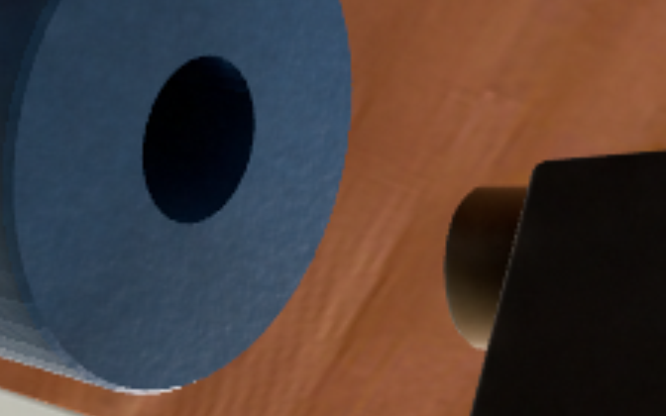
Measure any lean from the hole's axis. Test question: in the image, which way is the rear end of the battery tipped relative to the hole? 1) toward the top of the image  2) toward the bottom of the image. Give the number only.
1

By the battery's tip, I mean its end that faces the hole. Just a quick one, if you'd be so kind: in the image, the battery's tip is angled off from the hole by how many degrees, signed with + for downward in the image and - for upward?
+11.0°

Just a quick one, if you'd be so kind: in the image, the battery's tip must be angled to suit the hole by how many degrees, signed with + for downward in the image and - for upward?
-11.0°

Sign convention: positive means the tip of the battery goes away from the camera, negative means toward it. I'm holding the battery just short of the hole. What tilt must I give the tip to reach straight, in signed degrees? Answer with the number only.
7.1

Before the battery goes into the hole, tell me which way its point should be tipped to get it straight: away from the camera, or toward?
Away

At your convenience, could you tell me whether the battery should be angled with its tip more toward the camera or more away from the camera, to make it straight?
Away

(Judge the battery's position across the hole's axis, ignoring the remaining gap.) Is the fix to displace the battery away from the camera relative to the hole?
No

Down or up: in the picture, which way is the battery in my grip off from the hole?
down

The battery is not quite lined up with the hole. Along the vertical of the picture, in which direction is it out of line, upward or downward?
Downward
